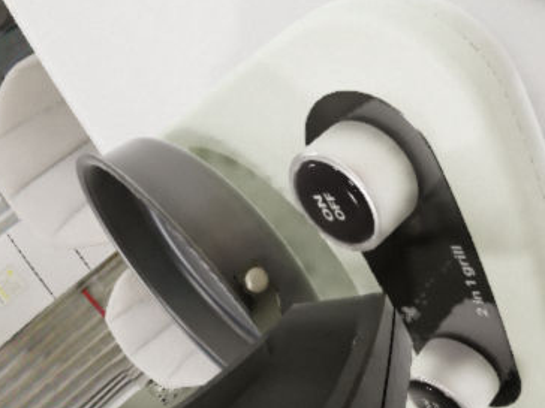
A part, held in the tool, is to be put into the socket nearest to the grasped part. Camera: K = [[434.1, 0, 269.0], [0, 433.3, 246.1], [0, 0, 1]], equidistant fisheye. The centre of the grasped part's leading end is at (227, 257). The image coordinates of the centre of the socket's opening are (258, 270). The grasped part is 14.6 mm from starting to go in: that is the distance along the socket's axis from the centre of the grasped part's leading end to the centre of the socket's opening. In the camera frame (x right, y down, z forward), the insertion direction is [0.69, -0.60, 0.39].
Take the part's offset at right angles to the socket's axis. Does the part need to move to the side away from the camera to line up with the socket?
Yes
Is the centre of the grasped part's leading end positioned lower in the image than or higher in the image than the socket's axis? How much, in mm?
Higher, 16 mm
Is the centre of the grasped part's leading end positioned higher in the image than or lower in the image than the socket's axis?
Higher
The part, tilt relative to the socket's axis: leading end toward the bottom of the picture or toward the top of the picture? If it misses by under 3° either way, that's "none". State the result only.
none
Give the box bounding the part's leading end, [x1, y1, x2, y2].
[141, 139, 335, 357]
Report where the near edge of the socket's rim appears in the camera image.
(315, 229)
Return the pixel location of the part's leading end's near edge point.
(267, 214)
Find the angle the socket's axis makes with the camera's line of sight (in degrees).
70°
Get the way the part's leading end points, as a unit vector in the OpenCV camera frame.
[0.69, -0.61, 0.38]
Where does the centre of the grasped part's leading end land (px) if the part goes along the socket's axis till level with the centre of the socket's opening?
(248, 240)
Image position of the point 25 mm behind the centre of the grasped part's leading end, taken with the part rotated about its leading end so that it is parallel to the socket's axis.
(190, 289)
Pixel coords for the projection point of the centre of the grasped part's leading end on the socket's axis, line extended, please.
(239, 287)
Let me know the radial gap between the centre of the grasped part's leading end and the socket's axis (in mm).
23 mm
